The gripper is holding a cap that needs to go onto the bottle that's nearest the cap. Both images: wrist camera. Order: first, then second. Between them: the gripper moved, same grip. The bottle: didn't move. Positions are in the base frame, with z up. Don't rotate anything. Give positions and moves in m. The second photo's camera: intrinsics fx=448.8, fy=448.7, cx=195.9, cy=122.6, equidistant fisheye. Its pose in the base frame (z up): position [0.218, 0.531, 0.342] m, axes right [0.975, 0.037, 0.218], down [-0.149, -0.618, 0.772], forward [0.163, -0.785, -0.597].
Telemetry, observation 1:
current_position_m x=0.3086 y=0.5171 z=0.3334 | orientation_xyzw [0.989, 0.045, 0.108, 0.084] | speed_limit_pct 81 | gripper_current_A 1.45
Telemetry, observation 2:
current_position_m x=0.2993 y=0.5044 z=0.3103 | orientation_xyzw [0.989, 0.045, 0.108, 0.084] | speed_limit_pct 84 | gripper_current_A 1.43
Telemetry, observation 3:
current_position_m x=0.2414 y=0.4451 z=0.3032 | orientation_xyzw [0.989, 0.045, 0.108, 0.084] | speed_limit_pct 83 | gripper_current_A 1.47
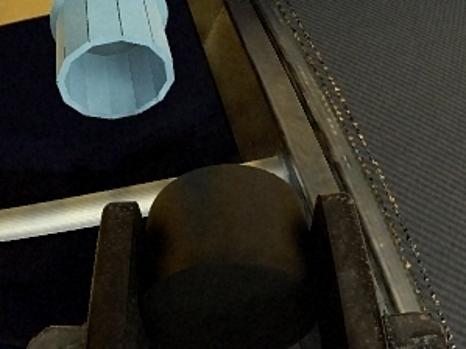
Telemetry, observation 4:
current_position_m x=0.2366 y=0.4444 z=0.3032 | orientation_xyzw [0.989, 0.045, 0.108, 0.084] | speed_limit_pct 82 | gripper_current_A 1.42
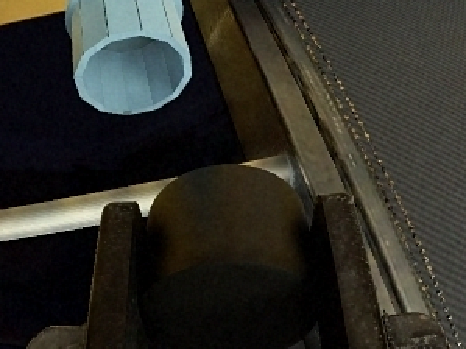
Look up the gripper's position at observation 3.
x=0.2414 y=0.4451 z=0.3032
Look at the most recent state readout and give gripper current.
1.42 A
